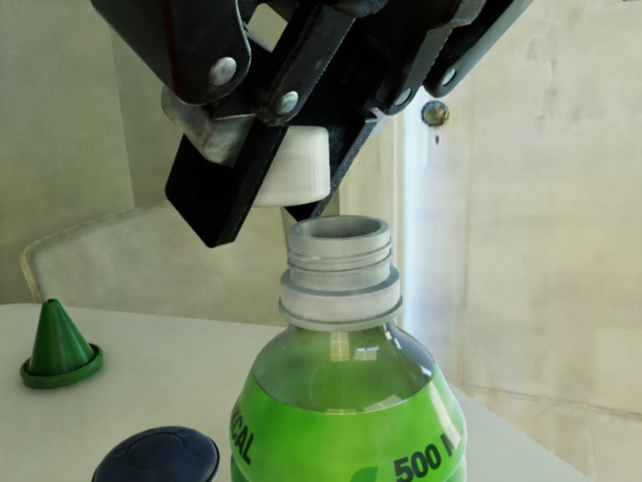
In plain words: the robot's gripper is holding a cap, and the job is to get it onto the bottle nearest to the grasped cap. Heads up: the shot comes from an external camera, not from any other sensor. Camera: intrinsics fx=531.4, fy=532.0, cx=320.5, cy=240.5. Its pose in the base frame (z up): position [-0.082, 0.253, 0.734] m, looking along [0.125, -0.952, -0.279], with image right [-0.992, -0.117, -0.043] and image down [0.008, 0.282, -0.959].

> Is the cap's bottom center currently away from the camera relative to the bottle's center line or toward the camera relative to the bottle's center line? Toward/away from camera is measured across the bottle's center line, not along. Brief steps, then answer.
Bottom at (272,196), bottle at (338,226)
Gap along the axis ≈ 6.8 mm
Pushed straight on, it lands at (274,222)
Its miss has a component of 6.9 px away from the camera
Scale that way ≈ 0.97 px/mm
Offset = 6.9 / 0.97 = 7.1 mm
=> Away
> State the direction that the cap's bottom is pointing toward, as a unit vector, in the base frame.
[0.01, 0.02, -1.00]
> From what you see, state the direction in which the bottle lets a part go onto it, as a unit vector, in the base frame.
[0.00, 0.00, -1.00]
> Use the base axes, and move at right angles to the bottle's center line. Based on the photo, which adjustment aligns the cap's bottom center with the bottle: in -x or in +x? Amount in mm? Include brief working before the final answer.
Move right ≈ 16.4 mm, along [-0.99, -0.16, 0.00]
Move away from the camera ≈ -7.2 mm, along [0.16, -0.99, 0.00]
x: 16.4 × -0.99 + -7.2 × 0.16 = -17.4 mm
=> -x, 17.4 mm
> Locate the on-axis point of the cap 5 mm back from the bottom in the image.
(271,177)
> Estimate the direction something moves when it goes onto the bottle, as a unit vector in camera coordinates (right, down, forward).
[0.04, 0.96, 0.28]
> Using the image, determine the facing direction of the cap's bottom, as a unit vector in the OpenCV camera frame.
[0.03, 0.96, 0.26]
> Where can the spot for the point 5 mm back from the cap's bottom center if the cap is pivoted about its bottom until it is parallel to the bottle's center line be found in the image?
(271,177)
